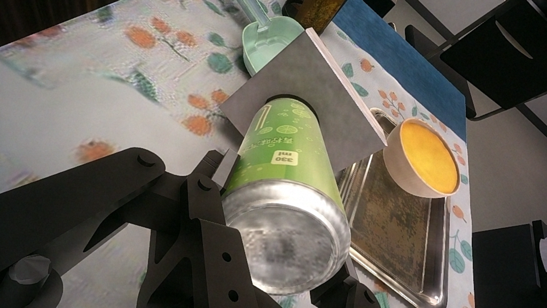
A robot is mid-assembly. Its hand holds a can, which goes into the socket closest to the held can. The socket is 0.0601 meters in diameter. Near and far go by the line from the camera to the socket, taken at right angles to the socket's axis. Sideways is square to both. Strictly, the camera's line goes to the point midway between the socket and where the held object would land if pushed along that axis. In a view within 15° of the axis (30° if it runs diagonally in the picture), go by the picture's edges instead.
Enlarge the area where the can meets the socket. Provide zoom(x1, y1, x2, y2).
zoom(50, 18, 340, 308)
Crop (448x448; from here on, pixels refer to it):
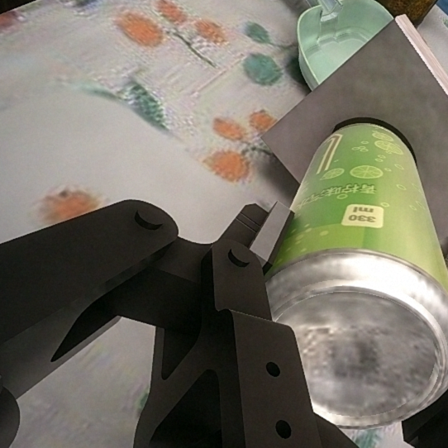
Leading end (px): [363, 171]
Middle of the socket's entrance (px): [365, 168]
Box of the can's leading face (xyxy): [315, 123, 411, 215]
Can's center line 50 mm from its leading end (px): [360, 206]
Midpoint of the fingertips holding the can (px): [347, 286]
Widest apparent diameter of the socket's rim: 103 px
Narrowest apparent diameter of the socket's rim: 94 px
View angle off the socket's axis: 25°
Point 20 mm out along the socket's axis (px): [357, 181]
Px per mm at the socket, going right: 1.7
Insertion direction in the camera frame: [0.25, -0.46, 0.85]
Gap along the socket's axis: 5.7 mm
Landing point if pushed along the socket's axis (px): [365, 167]
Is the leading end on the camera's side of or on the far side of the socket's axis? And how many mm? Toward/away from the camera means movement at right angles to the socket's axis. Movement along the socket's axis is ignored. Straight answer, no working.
Camera's side, 0.2 mm
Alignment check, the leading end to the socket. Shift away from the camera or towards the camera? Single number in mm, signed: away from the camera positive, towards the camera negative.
+0.2
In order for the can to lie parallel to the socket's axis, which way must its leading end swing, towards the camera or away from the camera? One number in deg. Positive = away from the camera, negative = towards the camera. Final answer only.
-9
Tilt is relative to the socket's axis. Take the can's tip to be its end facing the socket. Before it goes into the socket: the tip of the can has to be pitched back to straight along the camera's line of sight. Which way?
Toward the lens
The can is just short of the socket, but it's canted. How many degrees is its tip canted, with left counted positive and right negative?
+8°
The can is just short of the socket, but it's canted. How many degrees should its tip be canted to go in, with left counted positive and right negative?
-8°
